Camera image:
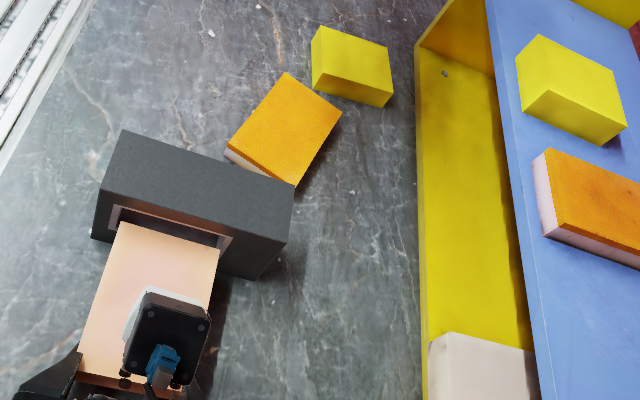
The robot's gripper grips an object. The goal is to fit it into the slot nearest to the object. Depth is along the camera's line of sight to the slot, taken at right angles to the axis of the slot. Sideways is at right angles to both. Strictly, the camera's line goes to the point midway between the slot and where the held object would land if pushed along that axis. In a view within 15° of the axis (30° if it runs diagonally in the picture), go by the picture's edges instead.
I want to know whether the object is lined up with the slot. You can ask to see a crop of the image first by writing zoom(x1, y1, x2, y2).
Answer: zoom(40, 100, 340, 400)
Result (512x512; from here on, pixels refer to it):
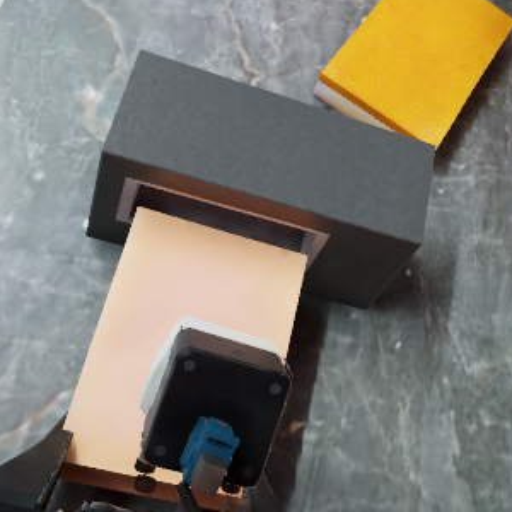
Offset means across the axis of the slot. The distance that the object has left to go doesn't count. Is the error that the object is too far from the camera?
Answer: Yes
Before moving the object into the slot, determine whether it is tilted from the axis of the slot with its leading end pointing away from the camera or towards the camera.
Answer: Towards
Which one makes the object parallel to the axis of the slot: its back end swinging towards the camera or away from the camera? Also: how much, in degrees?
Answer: 2° towards
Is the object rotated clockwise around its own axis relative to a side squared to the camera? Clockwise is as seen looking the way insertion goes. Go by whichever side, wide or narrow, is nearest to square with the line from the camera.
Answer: Yes
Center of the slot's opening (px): [222, 227]
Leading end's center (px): [218, 245]
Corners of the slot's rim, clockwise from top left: [137, 182], [317, 233], [297, 266], [127, 220]
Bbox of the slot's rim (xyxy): [127, 182, 317, 266]
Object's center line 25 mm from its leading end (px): [202, 299]
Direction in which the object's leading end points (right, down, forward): [0.10, -0.84, 0.54]
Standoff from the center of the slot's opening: 3.4 mm
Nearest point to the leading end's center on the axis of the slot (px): [220, 234]
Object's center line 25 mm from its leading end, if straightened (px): [203, 298]
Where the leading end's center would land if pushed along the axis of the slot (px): [220, 238]
